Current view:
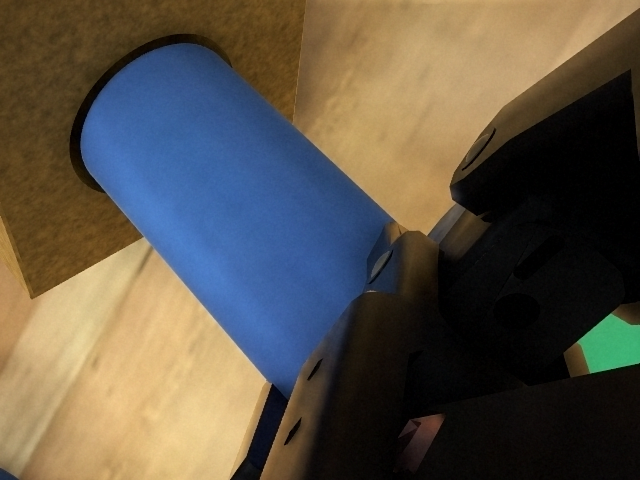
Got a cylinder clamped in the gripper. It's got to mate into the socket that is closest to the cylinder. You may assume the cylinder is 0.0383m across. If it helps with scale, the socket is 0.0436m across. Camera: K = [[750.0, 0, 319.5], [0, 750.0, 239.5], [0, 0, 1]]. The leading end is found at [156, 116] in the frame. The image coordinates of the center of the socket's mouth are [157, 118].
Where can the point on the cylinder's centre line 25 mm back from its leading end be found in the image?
[224, 187]
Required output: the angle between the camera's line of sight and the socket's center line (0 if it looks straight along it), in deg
51.9
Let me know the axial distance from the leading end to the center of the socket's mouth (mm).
2.4
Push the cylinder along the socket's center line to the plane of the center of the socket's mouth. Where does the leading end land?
[150, 110]
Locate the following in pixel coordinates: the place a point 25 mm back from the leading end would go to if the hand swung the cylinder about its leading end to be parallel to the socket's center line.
[225, 186]
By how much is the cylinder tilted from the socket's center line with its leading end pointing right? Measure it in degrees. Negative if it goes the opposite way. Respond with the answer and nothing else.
0.7
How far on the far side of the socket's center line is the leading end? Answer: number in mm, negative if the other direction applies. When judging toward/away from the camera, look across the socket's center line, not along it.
-3.8
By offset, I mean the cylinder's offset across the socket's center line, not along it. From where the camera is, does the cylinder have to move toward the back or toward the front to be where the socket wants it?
back
